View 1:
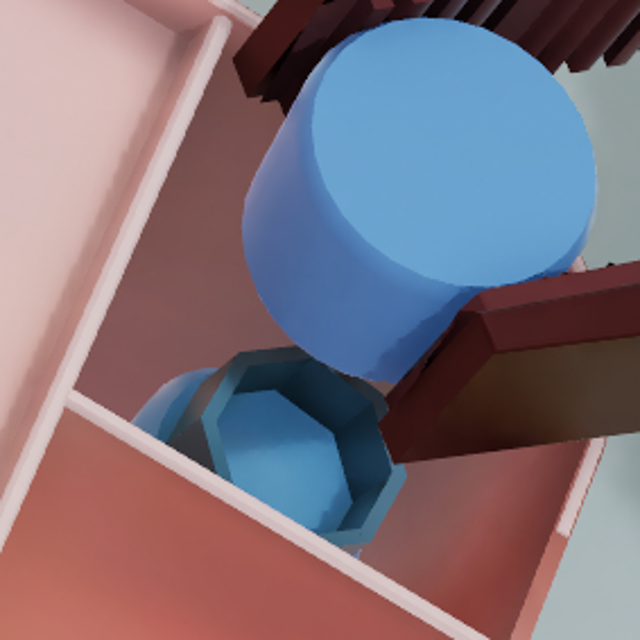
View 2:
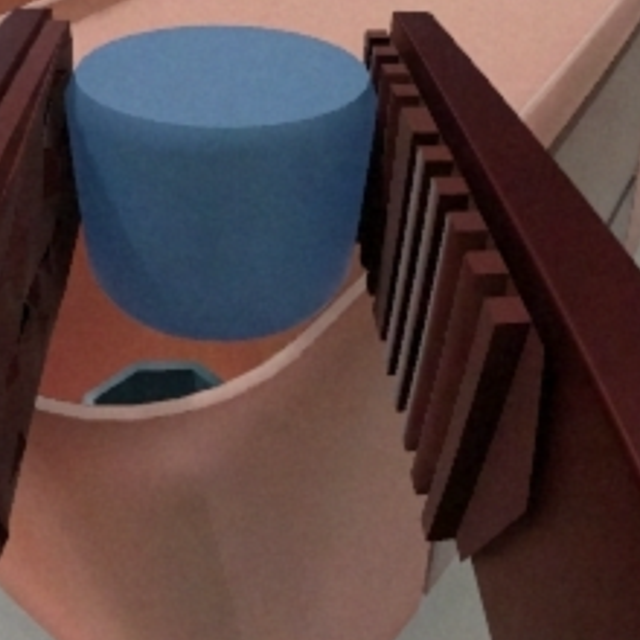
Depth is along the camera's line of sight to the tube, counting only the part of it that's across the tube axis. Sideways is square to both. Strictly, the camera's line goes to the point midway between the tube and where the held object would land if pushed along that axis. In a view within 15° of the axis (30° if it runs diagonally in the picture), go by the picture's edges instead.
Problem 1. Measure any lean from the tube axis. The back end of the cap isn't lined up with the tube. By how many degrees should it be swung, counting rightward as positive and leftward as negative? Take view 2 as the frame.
-7°

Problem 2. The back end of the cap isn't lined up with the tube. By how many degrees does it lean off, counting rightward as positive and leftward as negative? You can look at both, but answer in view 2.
+7°

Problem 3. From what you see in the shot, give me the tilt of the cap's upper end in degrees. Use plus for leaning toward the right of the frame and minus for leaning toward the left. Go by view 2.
7°

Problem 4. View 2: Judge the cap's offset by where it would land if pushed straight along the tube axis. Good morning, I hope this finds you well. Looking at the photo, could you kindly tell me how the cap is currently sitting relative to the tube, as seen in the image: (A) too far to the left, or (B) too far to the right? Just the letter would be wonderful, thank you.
B

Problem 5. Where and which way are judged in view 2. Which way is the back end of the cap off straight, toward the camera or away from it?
Away from the camera, by 4°.

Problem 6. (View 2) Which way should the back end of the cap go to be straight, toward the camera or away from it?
Toward the camera, by 4°.
